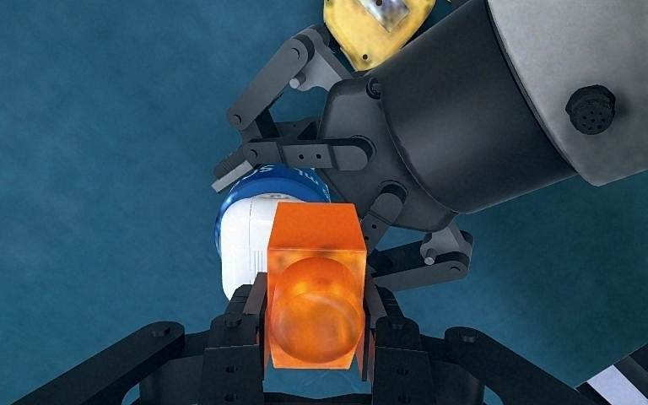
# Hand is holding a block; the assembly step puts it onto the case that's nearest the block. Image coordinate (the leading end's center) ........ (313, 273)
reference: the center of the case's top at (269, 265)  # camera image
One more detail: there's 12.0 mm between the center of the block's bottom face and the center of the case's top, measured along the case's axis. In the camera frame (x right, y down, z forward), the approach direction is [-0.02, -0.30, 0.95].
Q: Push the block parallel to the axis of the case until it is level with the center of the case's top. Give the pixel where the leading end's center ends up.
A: (313, 260)

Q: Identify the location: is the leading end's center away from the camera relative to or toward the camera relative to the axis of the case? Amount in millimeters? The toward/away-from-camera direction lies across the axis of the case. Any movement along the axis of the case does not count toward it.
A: toward, 4.7 mm

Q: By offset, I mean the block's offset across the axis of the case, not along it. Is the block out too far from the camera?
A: No

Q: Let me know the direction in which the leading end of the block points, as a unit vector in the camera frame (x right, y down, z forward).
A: [-0.02, -0.33, 0.94]

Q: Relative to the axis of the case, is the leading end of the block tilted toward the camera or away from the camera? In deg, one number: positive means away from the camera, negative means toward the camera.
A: -2

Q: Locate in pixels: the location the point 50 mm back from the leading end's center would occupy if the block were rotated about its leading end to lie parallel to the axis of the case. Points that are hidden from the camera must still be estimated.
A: (314, 351)

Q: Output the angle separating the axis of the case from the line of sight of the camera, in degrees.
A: 27°

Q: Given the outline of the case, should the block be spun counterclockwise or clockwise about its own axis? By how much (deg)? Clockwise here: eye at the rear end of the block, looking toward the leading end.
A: 0°

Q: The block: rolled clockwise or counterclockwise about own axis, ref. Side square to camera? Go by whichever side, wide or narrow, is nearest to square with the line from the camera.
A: clockwise
